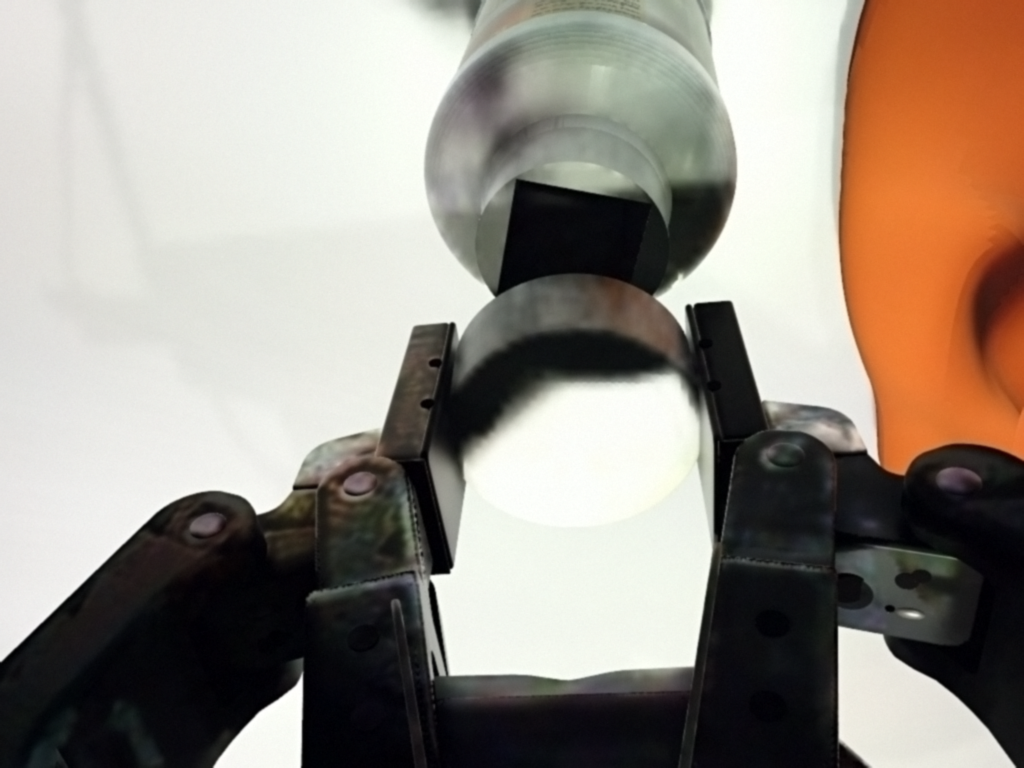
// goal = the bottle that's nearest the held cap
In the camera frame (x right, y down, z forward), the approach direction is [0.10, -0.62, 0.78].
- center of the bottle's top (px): (571, 252)
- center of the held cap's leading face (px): (572, 377)
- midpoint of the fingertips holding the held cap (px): (573, 361)
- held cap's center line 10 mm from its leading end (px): (573, 415)
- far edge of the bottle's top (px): (564, 332)
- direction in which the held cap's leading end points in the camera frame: [0.03, -0.60, 0.80]
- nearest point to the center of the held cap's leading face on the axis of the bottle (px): (568, 279)

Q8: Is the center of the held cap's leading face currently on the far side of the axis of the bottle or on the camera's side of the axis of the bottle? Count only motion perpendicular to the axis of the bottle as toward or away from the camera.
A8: far side

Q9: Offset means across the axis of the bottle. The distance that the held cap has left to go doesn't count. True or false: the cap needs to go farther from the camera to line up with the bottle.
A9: False

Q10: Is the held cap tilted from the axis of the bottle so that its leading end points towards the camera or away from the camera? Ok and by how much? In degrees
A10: 1° away

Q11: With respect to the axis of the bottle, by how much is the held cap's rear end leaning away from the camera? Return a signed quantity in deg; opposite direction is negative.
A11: -1

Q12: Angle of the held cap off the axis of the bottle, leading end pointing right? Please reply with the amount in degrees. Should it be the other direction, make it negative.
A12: -4

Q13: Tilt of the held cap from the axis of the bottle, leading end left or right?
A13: left

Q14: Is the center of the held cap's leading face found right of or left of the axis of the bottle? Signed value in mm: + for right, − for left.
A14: 1.9
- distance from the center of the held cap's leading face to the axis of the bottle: 18.7 mm
